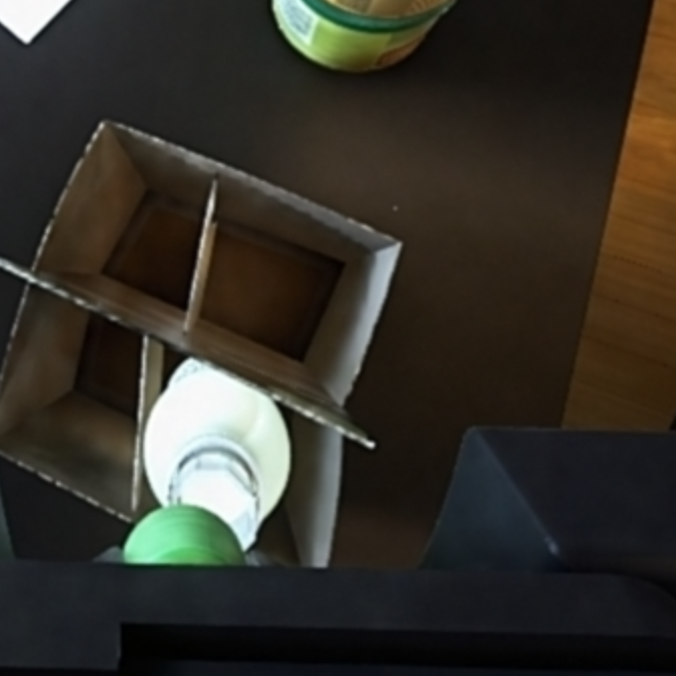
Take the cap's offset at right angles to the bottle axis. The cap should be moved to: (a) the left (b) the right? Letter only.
b
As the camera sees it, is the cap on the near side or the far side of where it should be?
the far side
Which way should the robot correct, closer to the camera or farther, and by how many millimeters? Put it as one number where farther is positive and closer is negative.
-5.5 mm
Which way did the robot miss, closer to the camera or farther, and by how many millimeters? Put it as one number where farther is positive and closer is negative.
+5.5 mm
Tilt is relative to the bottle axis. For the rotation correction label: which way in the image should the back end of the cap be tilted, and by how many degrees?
Left, 7°
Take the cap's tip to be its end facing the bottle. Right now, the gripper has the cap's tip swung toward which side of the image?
Left
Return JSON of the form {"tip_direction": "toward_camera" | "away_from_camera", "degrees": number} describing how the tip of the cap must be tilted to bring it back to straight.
{"tip_direction": "away_from_camera", "degrees": 6}
